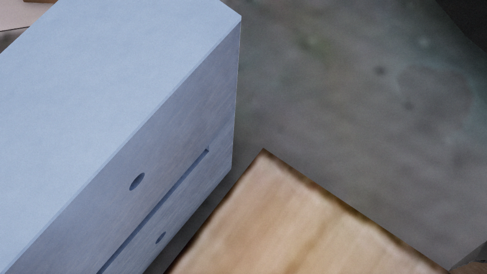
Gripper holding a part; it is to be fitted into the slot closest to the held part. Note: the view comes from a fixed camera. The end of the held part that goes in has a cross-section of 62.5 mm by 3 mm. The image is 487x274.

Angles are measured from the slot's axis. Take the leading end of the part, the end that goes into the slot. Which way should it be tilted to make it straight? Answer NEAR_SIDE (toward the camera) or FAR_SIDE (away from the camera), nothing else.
NEAR_SIDE

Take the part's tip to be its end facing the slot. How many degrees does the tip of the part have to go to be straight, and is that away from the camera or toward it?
14°, toward the camera

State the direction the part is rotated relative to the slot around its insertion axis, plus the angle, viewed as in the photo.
counterclockwise, 9°

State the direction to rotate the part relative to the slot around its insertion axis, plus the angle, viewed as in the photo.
clockwise, 9°

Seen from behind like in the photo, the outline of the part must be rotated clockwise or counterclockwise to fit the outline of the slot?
clockwise

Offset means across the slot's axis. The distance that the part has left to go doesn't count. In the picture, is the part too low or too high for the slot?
It's too high in the picture.

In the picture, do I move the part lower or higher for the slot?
Move it lower in the picture.
